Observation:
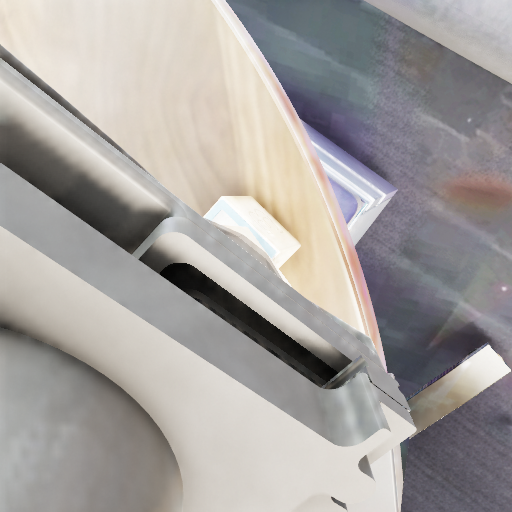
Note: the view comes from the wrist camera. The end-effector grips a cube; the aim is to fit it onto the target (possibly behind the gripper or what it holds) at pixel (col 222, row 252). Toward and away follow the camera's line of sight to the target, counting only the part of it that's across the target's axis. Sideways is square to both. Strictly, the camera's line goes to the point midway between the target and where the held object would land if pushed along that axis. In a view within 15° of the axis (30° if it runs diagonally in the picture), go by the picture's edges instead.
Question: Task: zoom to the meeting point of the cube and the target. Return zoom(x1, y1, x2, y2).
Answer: zoom(120, 160, 390, 430)
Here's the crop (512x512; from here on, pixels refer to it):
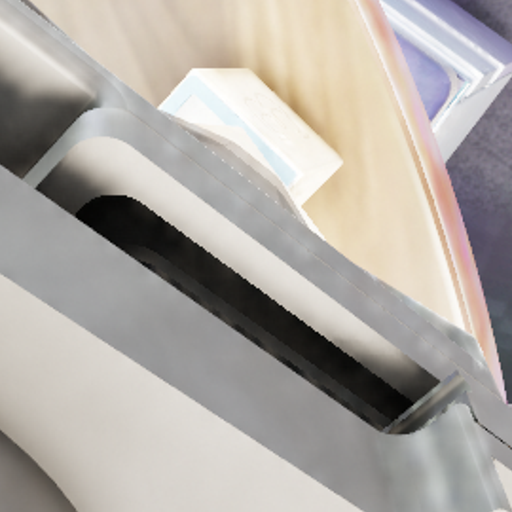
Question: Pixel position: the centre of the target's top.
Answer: [195, 176]
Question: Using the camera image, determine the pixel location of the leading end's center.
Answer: [230, 239]
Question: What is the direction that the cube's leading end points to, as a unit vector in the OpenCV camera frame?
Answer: [0.37, -0.06, 0.93]
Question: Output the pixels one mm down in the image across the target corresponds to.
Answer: 5.4
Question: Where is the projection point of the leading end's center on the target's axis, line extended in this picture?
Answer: [186, 179]
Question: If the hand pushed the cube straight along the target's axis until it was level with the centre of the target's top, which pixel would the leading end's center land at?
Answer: [238, 235]
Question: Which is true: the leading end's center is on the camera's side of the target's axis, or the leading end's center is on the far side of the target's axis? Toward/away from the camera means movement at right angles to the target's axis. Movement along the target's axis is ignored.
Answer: camera's side
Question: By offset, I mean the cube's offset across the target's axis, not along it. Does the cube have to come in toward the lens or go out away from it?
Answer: out
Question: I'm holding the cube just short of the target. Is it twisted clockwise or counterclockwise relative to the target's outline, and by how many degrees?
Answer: Clockwise, 6 degrees.
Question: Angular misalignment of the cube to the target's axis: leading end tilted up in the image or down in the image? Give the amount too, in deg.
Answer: down, 6 deg
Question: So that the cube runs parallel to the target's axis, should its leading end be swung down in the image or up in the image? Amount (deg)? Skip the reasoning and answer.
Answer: up, 6 deg
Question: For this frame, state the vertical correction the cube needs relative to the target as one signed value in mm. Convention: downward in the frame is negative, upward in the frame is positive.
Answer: +13 mm
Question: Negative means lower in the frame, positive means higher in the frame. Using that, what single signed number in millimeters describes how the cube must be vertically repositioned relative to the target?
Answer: +13 mm
